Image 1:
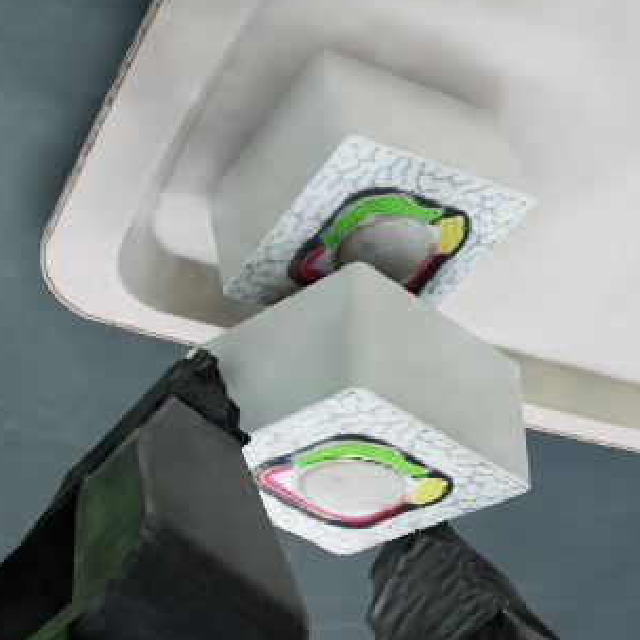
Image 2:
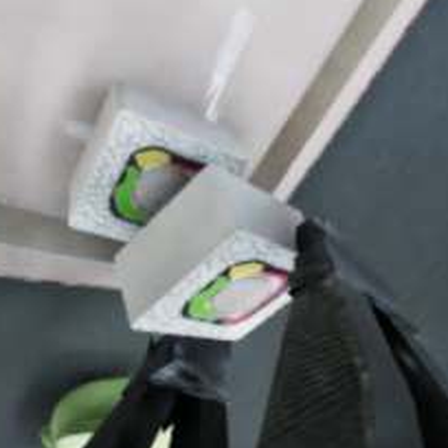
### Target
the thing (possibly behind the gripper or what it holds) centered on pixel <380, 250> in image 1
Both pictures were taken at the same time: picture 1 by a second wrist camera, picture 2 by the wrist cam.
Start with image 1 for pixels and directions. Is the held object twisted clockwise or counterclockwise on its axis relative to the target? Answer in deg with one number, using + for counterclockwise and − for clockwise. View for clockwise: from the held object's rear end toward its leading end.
-12.1

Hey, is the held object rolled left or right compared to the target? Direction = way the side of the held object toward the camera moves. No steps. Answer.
right

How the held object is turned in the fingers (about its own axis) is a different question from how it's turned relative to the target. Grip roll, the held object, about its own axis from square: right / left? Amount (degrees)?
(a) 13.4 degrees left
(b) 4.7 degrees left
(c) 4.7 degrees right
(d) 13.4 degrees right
c

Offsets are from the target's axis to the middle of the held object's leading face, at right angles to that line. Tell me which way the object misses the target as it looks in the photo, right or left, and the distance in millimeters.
Left, 9 millimeters

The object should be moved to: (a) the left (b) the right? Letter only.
b

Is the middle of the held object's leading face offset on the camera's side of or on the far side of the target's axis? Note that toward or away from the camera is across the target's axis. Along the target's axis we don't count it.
far side

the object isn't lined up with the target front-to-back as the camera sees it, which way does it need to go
forward, toward the camera
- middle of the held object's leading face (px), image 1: [351, 356]
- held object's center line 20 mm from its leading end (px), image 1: [349, 475]
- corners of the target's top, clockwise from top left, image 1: [350, 134], [543, 202], [404, 346], [219, 299]
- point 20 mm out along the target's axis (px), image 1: [414, 353]
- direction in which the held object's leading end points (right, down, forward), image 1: [0.06, -0.74, 0.67]
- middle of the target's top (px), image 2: [162, 195]
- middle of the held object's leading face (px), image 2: [212, 231]
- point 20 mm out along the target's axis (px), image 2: [173, 240]
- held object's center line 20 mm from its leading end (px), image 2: [237, 293]
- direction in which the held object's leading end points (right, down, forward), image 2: [-0.39, -0.75, 0.53]
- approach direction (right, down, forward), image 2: [-0.33, -0.60, 0.73]
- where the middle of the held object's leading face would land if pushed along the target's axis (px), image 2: [204, 208]
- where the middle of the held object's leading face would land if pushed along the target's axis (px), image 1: [336, 301]

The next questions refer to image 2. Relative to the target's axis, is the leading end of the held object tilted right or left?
left
